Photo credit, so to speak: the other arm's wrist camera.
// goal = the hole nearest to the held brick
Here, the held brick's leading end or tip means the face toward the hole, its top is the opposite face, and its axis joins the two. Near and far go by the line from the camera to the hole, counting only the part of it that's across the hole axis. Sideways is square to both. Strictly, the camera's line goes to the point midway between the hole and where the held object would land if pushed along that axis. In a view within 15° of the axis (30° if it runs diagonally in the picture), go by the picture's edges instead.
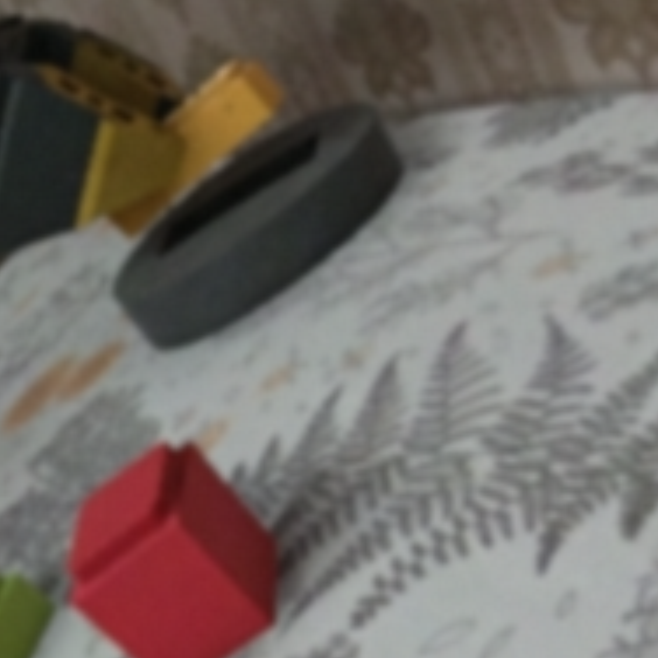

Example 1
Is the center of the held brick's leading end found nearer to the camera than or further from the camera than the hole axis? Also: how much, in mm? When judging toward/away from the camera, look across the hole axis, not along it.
Hard to tell from this view: probably between 13 mm nearer and 10 mm further. I'd look again from closer, or from another side.
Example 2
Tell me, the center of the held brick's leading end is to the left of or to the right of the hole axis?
Left
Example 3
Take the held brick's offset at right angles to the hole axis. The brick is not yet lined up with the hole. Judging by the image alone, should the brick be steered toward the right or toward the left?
Toward the right
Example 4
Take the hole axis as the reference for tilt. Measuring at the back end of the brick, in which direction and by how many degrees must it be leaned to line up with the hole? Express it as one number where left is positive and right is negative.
-9°
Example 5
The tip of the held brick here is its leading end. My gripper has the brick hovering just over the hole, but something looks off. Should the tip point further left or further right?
Further left.
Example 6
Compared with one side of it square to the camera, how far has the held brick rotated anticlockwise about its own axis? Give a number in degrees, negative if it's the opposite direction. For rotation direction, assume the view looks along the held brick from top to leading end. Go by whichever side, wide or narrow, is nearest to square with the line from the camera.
-16
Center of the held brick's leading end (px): [206, 165]
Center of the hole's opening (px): [238, 192]
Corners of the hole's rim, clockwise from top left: [169, 225], [320, 130], [315, 159], [156, 261]
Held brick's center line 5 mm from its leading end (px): [198, 156]
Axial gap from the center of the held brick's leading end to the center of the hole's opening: 18 mm
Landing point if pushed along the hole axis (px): [229, 201]
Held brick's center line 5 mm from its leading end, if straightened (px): [200, 155]
